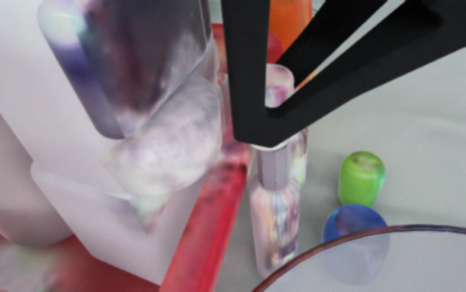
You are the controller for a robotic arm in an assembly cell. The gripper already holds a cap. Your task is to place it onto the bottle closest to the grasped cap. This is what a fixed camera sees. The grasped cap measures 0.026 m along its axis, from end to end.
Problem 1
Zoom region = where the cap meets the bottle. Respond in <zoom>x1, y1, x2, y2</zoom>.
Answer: <zoom>180, 50, 320, 190</zoom>
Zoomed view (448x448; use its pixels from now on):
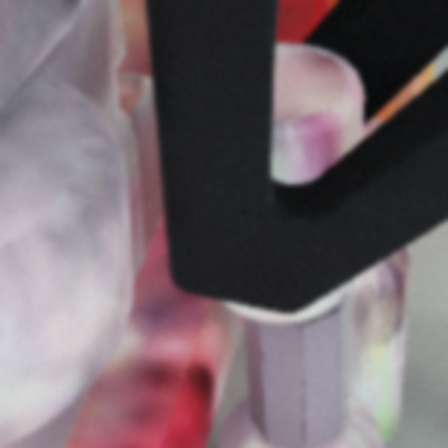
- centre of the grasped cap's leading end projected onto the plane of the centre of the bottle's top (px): (281, 292)

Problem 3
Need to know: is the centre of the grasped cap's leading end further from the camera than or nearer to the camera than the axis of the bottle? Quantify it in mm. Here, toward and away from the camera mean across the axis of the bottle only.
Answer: 0.6 mm nearer

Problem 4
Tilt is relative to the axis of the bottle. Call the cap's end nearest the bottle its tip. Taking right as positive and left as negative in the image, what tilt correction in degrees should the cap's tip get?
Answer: 2°

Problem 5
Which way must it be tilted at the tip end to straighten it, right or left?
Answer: right
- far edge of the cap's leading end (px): (278, 229)
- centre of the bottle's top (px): (295, 288)
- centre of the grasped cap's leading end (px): (280, 276)
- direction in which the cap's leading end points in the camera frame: [0.07, 0.72, 0.69]

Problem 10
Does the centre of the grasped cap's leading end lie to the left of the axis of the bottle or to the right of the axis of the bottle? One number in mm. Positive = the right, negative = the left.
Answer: -1.7

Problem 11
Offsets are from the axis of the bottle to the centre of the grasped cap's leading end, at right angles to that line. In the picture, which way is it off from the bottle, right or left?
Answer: left
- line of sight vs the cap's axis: 48°
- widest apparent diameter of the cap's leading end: 145 px
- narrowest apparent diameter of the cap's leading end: 98 px
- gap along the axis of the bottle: 2.6 mm
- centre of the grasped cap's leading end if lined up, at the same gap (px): (294, 272)
